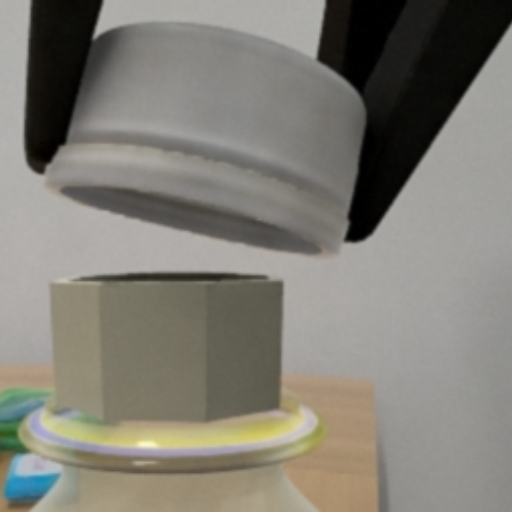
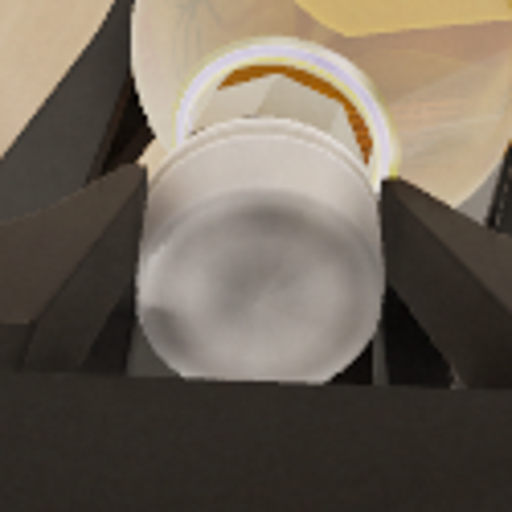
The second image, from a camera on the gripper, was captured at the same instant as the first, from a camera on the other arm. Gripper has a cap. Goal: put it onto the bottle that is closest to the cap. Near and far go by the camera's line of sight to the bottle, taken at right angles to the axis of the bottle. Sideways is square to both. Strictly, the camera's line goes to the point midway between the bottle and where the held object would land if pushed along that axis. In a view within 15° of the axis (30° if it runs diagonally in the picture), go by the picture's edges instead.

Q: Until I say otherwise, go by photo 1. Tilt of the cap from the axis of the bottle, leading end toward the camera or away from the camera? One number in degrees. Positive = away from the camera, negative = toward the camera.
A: -5
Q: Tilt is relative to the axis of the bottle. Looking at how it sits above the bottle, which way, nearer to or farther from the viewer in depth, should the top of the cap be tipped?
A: Toward the viewer
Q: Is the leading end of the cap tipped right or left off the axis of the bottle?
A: Left
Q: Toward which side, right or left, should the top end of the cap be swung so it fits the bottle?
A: left
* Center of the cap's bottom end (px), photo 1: [191, 219]
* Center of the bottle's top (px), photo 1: [170, 276]
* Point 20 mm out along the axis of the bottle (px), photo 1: [167, 84]
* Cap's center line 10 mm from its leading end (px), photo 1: [214, 127]
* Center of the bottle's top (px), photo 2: [255, 199]
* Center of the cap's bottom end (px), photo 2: [259, 226]
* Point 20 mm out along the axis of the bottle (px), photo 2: [210, 285]
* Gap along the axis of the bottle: 6 mm
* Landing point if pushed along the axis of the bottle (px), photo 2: [271, 202]
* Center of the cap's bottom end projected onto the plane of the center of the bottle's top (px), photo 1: [191, 276]
